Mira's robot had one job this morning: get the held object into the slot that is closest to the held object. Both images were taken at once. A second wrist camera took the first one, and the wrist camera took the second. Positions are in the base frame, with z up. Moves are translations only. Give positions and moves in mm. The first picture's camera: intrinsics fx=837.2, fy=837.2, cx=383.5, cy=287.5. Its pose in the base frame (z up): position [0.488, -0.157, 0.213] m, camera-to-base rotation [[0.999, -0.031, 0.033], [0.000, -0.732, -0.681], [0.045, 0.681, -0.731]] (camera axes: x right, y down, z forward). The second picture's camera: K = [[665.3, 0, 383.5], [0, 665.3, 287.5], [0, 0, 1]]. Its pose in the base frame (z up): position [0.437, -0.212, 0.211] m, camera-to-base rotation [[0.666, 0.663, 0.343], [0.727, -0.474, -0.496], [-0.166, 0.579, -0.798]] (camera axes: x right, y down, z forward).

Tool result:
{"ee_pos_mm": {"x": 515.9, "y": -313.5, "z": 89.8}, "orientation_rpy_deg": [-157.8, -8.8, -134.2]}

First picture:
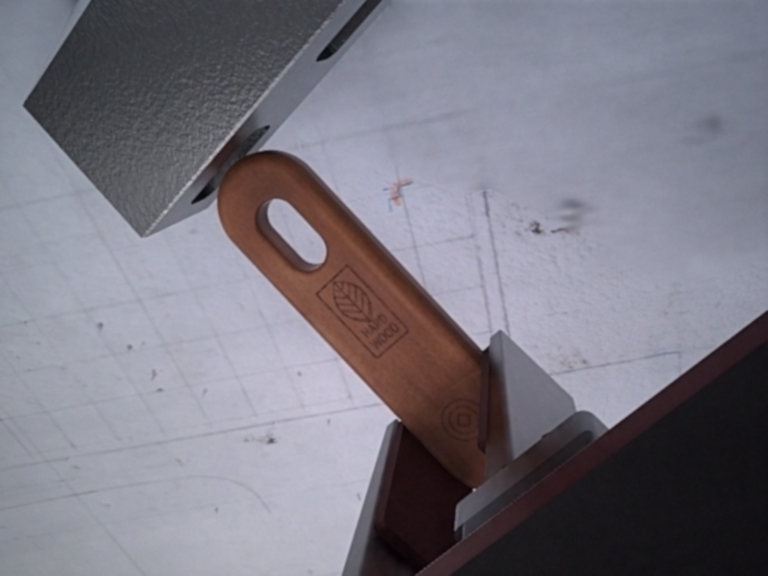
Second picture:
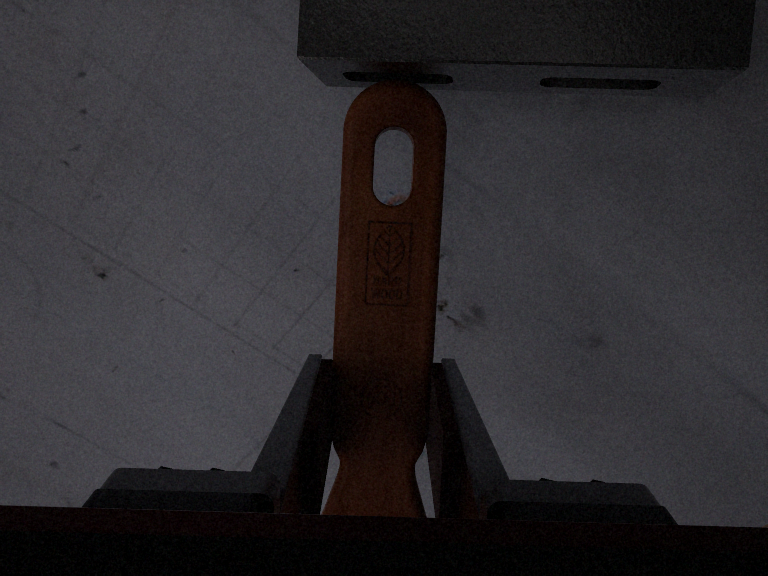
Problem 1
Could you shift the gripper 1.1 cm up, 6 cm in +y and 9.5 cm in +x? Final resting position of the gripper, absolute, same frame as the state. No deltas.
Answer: {"x": 610.9, "y": -253.5, "z": 100.8}
